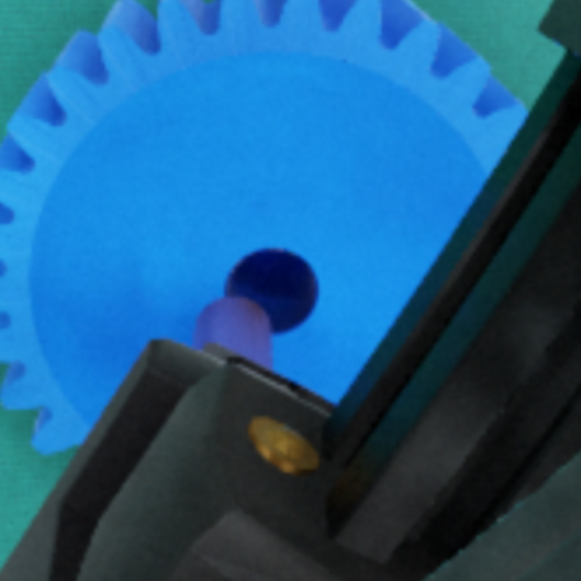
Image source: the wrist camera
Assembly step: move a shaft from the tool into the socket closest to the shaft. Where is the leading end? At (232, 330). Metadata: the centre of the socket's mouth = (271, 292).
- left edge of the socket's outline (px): (227, 295)
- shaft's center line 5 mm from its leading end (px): (232, 343)
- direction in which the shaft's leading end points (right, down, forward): [0.11, -0.25, 0.96]
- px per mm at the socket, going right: 6.4
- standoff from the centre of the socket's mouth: 1.7 mm
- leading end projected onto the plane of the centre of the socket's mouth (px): (232, 325)
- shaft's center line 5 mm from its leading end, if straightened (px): (233, 344)

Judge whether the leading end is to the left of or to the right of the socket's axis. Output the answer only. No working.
left

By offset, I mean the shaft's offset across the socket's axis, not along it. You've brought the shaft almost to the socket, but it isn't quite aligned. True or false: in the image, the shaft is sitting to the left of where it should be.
True

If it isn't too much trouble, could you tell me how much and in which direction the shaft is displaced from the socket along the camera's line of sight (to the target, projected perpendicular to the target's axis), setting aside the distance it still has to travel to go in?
5.2 mm away from the camera

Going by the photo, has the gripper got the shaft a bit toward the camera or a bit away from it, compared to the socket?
A bit away from the camera, 5.2 mm.
